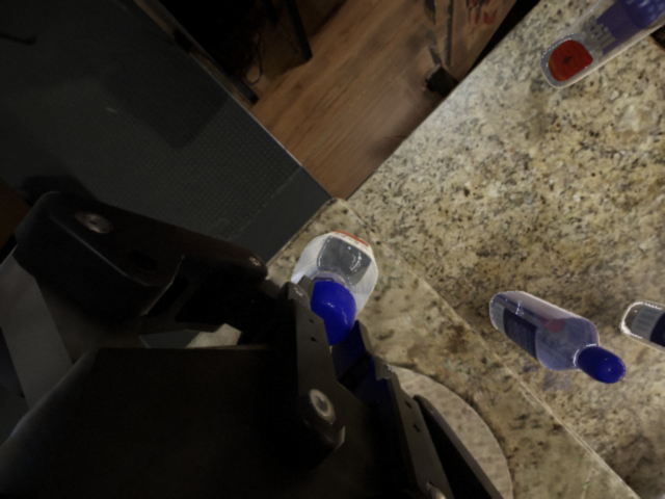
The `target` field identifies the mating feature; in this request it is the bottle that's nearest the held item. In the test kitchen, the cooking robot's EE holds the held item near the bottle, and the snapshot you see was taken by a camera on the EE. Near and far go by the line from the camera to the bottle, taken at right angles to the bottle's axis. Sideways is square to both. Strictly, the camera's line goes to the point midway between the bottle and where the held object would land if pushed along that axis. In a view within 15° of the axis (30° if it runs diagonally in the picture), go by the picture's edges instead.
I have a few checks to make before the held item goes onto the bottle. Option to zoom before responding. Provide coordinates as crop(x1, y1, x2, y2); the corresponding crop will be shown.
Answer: crop(280, 250, 390, 360)
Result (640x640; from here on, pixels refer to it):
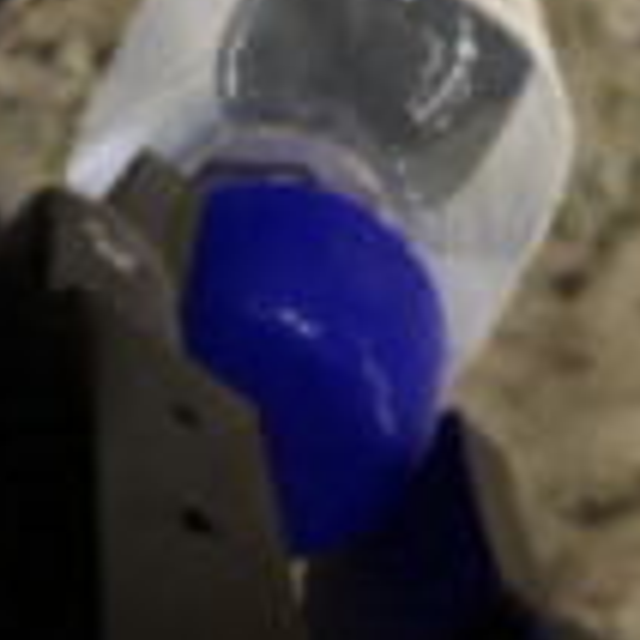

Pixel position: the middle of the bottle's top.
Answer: (255, 276)

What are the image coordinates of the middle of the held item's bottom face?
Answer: (289, 314)

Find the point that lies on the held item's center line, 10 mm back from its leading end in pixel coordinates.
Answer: (265, 373)

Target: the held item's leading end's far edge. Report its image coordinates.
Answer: (233, 429)

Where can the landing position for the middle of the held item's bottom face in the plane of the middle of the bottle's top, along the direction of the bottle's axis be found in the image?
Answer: (305, 276)

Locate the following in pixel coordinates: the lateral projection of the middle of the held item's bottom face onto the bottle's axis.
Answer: (235, 314)

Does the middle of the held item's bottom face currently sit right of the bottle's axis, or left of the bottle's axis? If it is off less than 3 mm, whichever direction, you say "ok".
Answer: right

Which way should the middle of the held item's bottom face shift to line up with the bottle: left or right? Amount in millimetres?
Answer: left, 4.8 mm

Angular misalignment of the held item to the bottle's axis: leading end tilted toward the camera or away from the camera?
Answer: toward

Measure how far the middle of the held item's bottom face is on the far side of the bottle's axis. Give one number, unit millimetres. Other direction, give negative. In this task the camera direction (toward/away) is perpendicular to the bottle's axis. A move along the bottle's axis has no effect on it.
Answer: -2.4

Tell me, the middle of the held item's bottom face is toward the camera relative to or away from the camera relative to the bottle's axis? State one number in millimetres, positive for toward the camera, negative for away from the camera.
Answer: 2.4
